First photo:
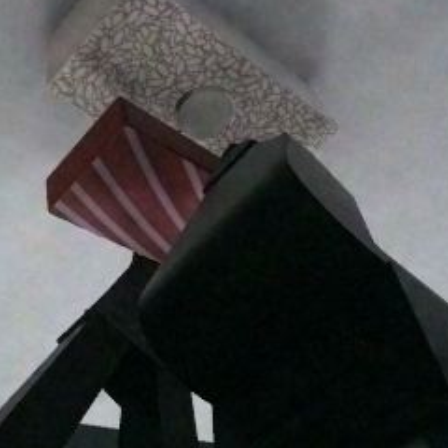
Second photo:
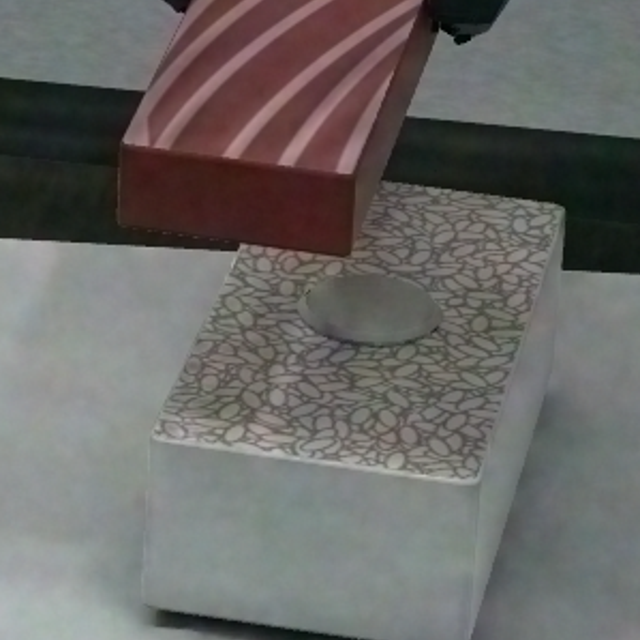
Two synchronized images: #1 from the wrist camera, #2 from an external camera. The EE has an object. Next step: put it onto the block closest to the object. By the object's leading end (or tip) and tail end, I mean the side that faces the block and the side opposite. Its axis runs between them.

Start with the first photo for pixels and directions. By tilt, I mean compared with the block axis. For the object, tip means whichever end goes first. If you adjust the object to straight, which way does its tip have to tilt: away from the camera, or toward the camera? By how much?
Away from the camera, 1.7 degrees
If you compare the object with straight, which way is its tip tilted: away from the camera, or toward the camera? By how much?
Toward the camera, 1.7 degrees
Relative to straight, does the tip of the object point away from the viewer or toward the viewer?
toward
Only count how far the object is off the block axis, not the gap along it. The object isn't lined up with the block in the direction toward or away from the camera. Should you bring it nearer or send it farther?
Nearer
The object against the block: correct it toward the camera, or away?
toward the camera
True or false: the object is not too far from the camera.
False
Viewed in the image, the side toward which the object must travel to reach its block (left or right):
Right
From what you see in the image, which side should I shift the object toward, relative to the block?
The right
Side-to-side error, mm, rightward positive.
-6 mm
